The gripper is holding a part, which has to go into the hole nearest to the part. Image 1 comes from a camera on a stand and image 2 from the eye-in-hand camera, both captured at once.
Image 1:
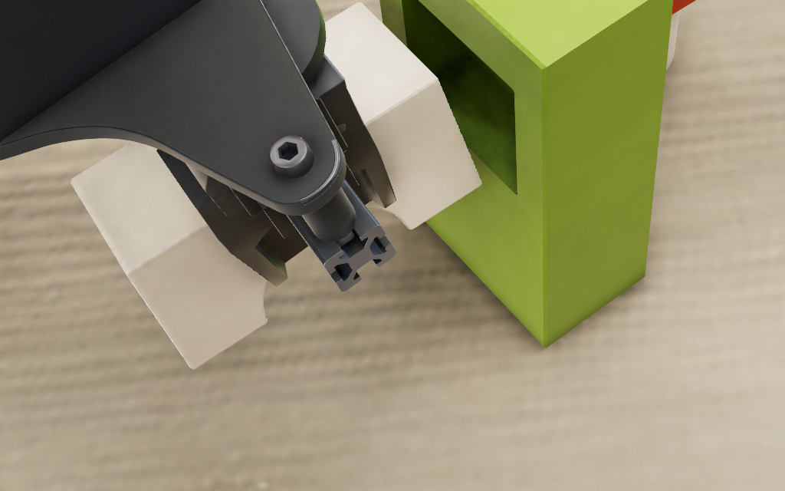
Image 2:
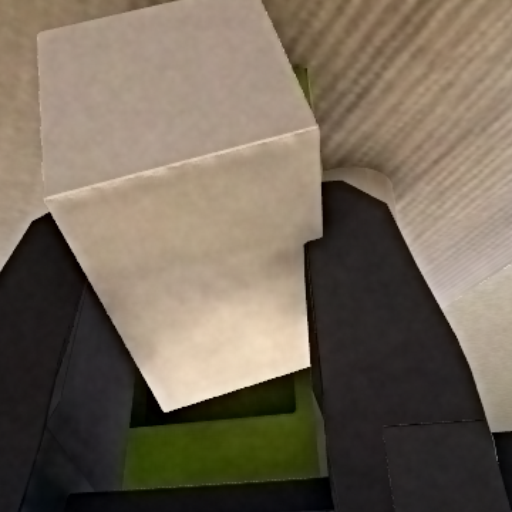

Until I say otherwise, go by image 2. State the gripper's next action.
Swing the part's rear end 4.6 degrees to the left and 6.6 degrees toward the bottom of the picture, pivoting on its leading end. Roll it 13.7 degrees clockwise, as seen from its rear end. Move the part 5.2 mm to the left and 1.6 mm toward the bottom of the picture. Then push it straight in.
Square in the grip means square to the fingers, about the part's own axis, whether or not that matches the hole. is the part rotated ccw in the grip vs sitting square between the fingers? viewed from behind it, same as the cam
yes
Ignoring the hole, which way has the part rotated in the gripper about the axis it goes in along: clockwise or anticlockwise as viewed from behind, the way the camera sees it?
anticlockwise
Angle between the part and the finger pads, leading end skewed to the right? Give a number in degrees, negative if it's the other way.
-0.3
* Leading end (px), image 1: [423, 91]
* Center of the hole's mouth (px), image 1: [459, 91]
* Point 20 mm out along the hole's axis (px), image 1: [371, 148]
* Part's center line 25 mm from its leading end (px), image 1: [309, 163]
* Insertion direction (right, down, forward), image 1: [0.80, -0.54, 0.26]
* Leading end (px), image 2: [229, 315]
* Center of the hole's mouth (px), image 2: [207, 332]
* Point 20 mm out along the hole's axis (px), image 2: [179, 294]
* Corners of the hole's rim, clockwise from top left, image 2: [133, 265], [285, 247], [296, 412], [119, 429]
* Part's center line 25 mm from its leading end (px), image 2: [210, 244]
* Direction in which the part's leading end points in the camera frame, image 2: [0.07, 0.69, 0.72]
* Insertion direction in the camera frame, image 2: [0.15, 0.60, 0.79]
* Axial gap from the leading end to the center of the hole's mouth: 4.4 mm
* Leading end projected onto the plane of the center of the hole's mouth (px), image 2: [234, 322]
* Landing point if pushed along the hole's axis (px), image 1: [442, 79]
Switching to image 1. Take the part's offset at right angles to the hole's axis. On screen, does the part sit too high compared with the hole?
Yes
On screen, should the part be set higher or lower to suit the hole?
lower
